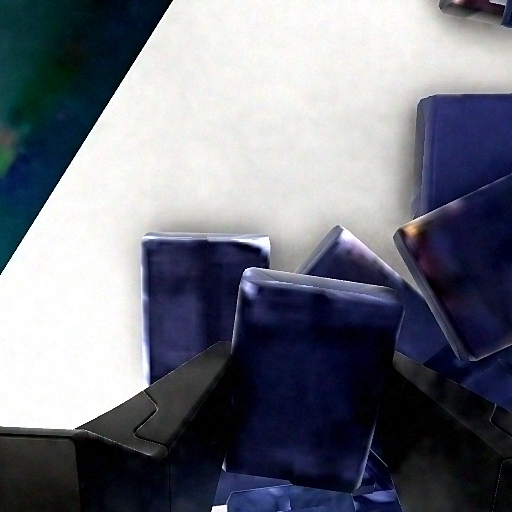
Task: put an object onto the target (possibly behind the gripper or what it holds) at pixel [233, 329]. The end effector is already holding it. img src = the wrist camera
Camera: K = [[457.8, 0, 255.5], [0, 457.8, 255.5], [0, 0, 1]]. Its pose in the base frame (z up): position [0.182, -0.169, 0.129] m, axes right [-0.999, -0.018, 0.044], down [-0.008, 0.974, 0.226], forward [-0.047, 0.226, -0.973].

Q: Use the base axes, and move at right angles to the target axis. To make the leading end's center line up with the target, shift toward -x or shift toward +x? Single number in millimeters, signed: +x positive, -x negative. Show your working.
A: Move to the right ≈ -16.2 mm, along [-0.99, -0.17, 0.00]
Move away from the viewer ≈ -6.8 mm, along [-0.17, 0.99, 0.00]
x: -16.2 × -0.99 + -6.8 × -0.17 = 17.2 mm
=> 17.2
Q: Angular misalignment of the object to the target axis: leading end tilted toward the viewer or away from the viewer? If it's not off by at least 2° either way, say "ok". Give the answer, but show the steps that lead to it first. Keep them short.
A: If it were straight, the object would be seen about 28° from end-on
It's seen about 31° from end-on
Its rear end leans 31 - 28 = 3° away from the viewer, so its leading end points toward the viewer
=> Toward
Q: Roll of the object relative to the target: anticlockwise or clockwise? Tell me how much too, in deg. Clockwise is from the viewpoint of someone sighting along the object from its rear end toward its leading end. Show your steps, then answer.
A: Across its leading end, its midline runs from (235, 355) to (374, 376)
Matched to the target, that would run from (235, 361) to (375, 370)
So it's rolled about 6° clockwise
=> Clockwise, 6°
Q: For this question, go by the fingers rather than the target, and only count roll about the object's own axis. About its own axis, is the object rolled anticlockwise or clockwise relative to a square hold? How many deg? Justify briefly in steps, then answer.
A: Across its leading end, its midline runs from (235, 355) to (374, 376)
Square in the fingers, that would run from (235, 362) to (375, 370)
So it's rolled about 6° clockwise
=> Clockwise, 6°
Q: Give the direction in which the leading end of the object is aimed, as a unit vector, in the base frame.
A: [-0.12, -0.08, -0.99]
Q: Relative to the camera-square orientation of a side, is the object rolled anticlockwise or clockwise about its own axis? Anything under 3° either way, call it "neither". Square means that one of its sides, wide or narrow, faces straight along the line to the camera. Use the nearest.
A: Clockwise
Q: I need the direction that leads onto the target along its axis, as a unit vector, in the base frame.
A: [0.00, 0.00, -1.00]
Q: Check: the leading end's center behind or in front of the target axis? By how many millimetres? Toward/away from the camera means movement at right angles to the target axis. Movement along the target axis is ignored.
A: Behind, 6.8 mm
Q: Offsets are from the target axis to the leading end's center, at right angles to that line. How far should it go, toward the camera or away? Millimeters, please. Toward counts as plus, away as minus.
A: +6.8 mm
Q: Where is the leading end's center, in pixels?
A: (304, 366)
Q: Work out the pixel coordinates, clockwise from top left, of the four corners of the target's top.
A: (204, 243), (264, 244), (258, 407), (203, 407)
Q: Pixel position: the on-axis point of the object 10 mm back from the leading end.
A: (305, 390)
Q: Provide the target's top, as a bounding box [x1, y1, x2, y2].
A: [203, 243, 264, 407]
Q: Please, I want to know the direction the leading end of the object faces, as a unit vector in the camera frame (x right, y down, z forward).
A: [0.07, -0.30, 0.95]
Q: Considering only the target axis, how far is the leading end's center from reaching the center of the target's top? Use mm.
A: 13.5 mm
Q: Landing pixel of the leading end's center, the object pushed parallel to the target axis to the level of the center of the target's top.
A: (297, 342)
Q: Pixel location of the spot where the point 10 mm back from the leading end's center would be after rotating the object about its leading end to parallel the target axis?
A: (311, 387)
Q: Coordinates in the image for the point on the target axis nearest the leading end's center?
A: (232, 351)
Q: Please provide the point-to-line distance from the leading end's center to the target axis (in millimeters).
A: 17.6 mm
